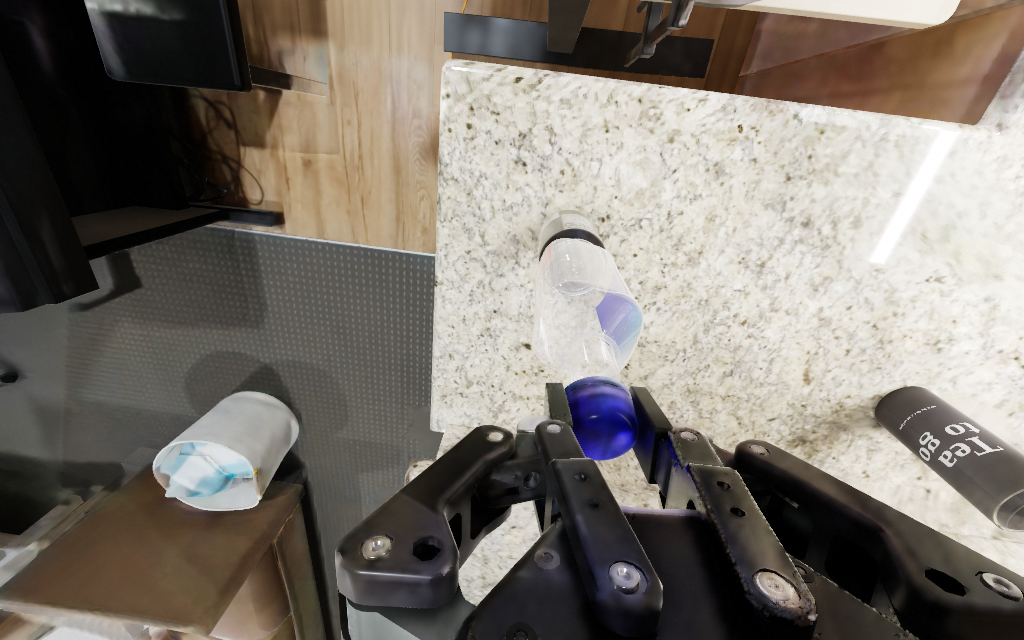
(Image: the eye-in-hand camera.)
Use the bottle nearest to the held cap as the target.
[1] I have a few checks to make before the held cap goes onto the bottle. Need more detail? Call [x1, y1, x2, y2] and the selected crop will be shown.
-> [500, 290, 680, 470]
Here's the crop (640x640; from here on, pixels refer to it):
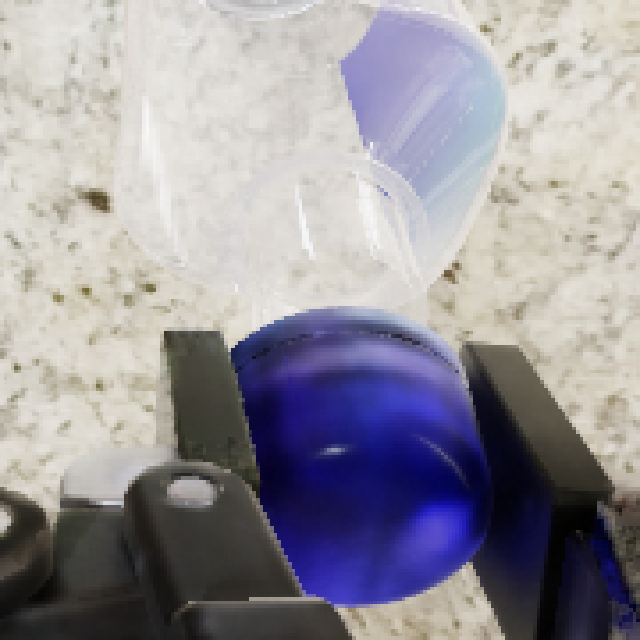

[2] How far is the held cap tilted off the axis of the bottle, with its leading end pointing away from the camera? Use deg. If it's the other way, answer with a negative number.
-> -9

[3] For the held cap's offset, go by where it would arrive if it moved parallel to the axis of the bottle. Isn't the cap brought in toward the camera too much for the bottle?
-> Yes

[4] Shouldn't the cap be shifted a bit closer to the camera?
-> No
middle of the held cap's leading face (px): (335, 399)
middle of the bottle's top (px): (339, 316)
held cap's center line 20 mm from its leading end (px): (360, 537)
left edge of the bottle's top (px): (252, 331)
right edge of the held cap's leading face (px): (466, 379)
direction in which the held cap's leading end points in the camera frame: [0.04, -0.57, 0.82]

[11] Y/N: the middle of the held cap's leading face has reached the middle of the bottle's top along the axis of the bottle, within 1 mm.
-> no
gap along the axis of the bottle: 34.1 mm
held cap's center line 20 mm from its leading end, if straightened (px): (357, 516)
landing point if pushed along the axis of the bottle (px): (307, 248)
